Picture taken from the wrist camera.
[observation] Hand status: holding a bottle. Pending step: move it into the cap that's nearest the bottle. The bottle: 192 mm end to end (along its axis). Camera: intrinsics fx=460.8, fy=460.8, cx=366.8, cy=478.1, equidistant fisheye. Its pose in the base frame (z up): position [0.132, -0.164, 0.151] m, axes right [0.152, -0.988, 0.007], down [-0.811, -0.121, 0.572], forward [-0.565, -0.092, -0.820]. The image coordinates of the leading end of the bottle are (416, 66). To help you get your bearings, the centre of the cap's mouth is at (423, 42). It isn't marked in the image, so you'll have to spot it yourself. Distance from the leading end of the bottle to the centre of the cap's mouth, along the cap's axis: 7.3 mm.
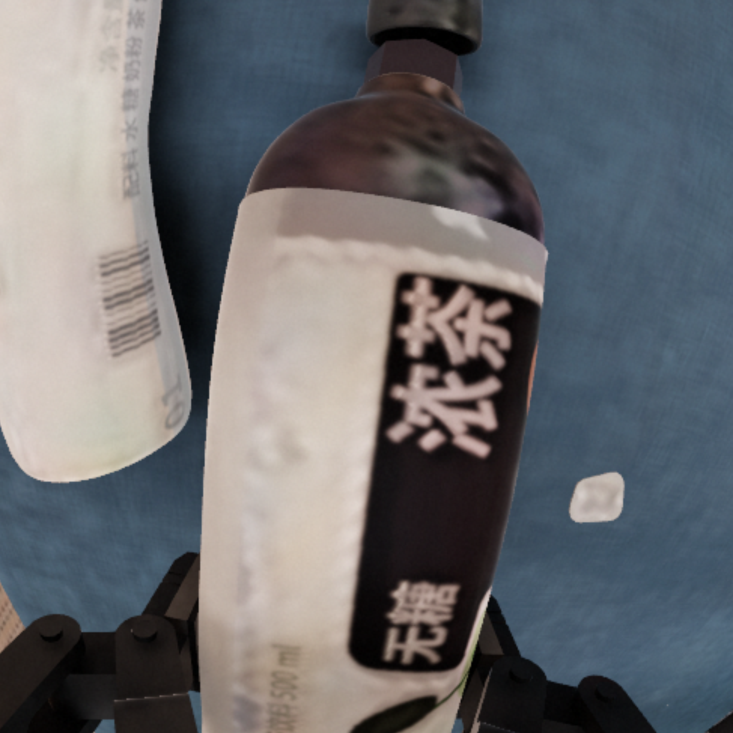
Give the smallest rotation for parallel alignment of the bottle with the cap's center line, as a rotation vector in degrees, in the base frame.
[2, -23, 6]
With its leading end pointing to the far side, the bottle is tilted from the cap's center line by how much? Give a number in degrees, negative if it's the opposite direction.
24
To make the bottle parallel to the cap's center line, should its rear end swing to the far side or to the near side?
Far side
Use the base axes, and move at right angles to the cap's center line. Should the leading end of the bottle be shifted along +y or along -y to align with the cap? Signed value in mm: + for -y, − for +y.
1
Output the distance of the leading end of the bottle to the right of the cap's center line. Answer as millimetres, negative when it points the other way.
-2
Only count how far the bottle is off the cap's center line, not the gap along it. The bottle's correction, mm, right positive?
2 mm
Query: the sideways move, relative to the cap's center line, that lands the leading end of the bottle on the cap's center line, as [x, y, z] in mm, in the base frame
[0.2, -1.5, 0.1]
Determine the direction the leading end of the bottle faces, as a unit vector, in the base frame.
[0.92, -0.01, -0.39]
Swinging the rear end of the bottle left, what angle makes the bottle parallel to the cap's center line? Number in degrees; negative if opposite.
-4
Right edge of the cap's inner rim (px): (474, 47)
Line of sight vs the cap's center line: 70°
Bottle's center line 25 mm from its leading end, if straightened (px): (410, 156)
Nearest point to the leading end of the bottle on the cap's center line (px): (422, 67)
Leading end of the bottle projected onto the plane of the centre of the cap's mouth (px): (417, 42)
